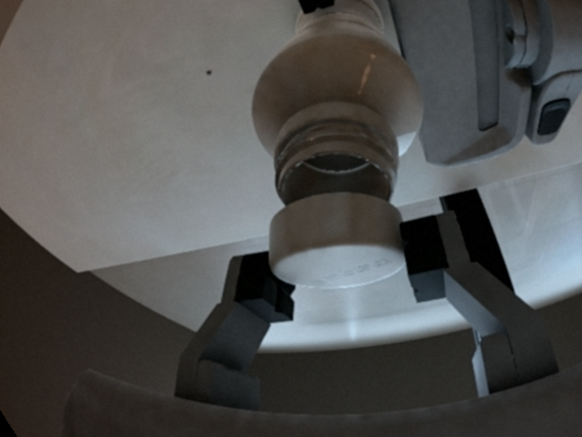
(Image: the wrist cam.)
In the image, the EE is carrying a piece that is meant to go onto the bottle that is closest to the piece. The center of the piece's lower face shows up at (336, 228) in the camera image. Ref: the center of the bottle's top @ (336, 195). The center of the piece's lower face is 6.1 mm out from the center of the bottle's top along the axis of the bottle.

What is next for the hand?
Tilt the piece's back end 3 degrees to the left and 9 degrees toward the viewer, pivoting on its leading end. Move the piece 0.008 m toward the viewer. Then push it straight on.
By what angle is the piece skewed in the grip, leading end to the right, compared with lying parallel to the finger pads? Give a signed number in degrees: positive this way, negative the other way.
0
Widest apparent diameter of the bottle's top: 116 px
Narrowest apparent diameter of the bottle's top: 79 px
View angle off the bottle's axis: 48 degrees
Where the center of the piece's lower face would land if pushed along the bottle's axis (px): (336, 212)
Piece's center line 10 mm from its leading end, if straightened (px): (336, 258)
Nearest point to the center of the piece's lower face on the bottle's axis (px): (336, 212)
